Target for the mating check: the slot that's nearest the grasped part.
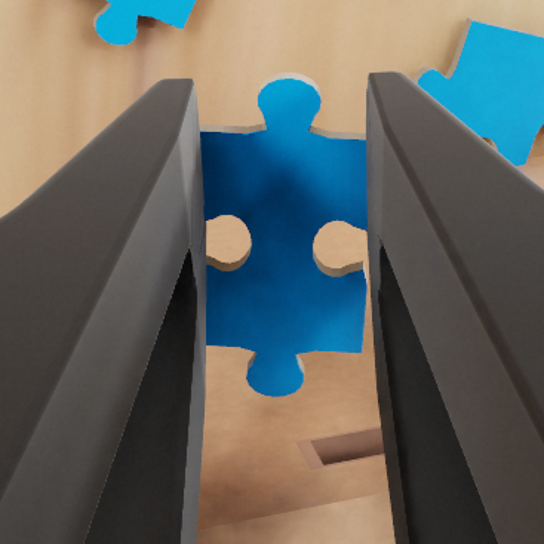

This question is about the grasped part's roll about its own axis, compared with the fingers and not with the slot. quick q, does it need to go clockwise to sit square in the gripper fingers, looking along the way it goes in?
no
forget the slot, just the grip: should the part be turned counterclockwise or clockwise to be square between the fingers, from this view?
counterclockwise
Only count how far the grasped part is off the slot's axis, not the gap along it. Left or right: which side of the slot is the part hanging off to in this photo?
left
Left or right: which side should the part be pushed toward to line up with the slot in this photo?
right
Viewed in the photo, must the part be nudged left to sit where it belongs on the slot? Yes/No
No
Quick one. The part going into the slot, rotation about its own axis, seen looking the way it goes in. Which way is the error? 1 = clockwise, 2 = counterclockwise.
1
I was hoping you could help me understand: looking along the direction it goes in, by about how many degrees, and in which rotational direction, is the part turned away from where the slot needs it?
18° clockwise
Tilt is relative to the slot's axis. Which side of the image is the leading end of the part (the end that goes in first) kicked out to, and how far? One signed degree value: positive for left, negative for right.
3°
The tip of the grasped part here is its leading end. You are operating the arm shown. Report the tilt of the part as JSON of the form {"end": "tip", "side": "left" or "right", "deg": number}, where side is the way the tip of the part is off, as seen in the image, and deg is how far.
{"end": "tip", "side": "left", "deg": 3}
